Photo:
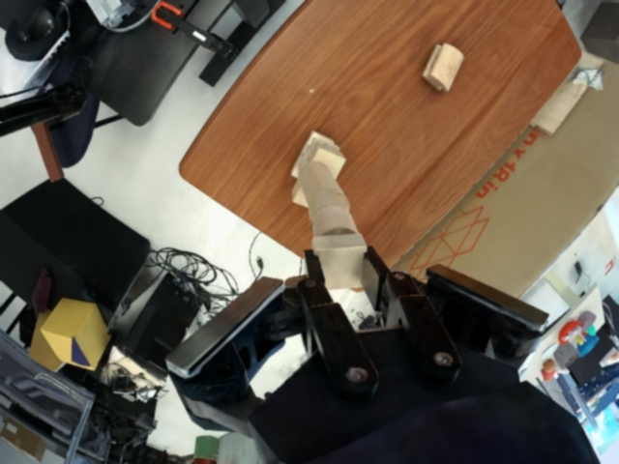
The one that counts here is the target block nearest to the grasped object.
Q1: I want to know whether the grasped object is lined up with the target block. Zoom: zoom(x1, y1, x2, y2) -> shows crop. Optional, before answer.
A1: zoom(290, 190, 390, 290)
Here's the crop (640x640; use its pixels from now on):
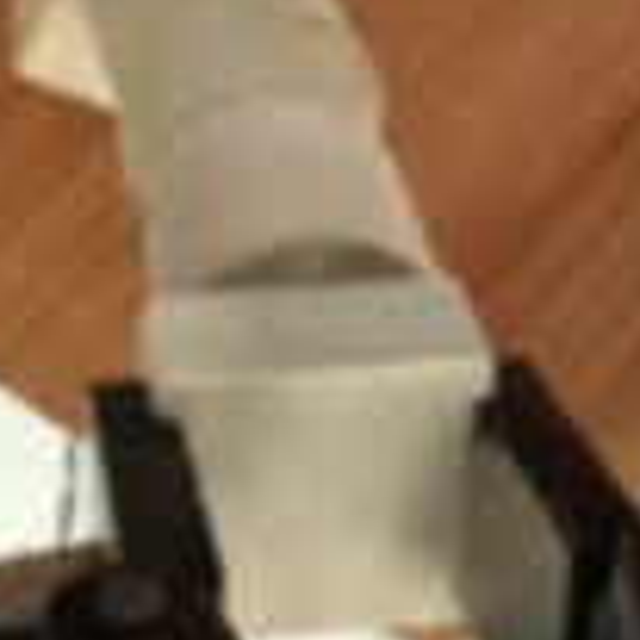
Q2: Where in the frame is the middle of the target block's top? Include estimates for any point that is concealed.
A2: (313, 370)
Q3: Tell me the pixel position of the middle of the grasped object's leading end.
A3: (294, 417)
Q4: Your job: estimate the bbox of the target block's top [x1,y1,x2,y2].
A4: [164, 238, 459, 492]
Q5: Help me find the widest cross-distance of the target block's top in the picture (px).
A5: 303
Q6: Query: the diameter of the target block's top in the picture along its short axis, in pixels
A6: 249
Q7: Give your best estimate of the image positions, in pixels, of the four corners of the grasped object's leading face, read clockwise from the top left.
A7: (136, 292), (457, 271), (434, 527), (142, 551)
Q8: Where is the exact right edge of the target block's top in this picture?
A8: (460, 330)
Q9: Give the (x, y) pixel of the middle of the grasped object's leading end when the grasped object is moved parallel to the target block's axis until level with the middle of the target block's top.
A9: (289, 397)
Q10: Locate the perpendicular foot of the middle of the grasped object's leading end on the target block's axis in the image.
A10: (318, 390)
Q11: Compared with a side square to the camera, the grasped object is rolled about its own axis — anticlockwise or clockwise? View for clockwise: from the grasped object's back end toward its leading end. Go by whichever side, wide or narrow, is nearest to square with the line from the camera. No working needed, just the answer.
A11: clockwise
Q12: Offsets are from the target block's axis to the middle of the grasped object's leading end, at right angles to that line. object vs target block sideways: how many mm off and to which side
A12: 3 mm, left
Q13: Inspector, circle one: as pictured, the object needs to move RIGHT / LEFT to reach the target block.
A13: Right
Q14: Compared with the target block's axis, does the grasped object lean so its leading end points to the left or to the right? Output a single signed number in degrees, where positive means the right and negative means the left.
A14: -1
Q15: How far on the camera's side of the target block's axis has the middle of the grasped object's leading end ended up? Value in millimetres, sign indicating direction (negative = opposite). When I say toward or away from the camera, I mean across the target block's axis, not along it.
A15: -2
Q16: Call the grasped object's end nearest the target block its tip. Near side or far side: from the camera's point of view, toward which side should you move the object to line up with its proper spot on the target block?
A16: Near side
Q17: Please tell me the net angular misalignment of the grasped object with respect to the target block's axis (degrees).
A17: 2
